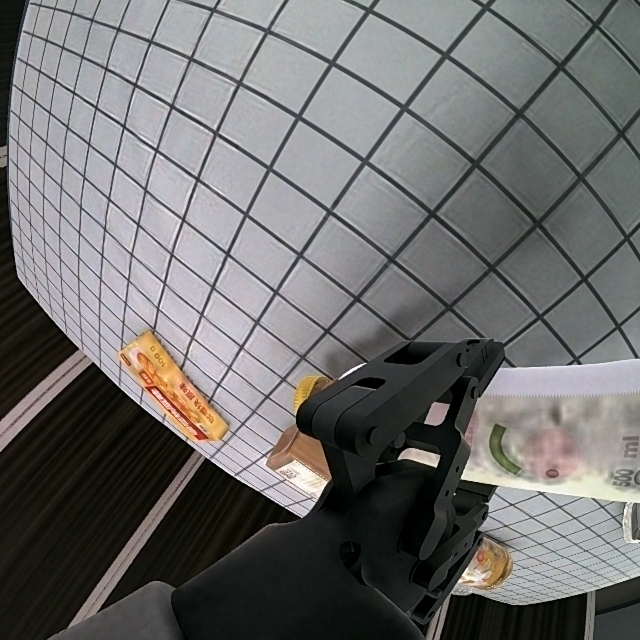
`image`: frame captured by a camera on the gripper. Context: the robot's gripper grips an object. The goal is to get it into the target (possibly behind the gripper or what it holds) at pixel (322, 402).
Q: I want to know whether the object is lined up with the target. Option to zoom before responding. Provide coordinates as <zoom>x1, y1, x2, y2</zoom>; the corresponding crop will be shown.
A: <zoom>260, 260, 500, 500</zoom>
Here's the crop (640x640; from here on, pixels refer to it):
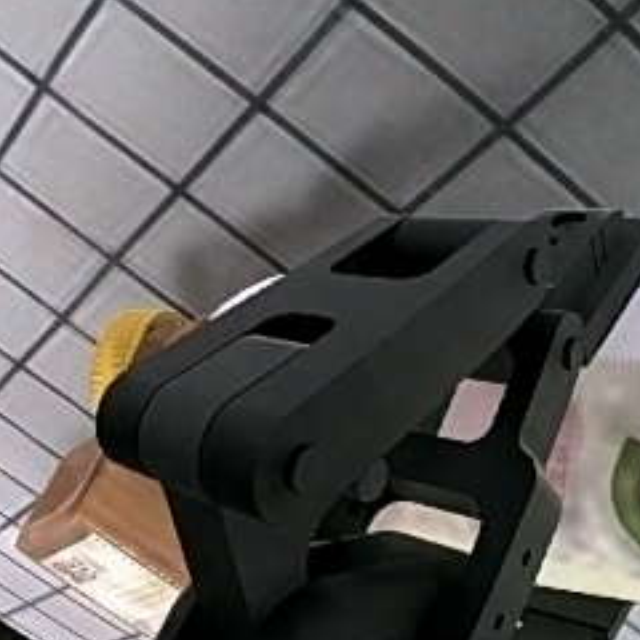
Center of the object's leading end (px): (170, 386)
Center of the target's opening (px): (166, 379)
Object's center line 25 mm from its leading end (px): (243, 398)
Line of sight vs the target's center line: 63 degrees
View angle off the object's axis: 47 degrees
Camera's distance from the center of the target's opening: 24.8 cm
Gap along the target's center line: 7 mm
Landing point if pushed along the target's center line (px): (147, 385)
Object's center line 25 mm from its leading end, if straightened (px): (259, 390)
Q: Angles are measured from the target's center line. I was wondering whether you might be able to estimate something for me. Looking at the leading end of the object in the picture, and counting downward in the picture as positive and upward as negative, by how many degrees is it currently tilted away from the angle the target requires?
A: -4°
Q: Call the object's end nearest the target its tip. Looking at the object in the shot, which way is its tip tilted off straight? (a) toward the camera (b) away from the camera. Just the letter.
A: b
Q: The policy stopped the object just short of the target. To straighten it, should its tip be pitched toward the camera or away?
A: Its tip should be pitched toward the camera.
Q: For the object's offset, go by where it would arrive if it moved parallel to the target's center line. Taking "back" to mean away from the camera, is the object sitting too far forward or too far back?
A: too far forward
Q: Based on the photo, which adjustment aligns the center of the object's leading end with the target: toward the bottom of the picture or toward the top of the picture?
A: Up
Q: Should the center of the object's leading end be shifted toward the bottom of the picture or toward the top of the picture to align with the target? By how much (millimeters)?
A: 2 mm up
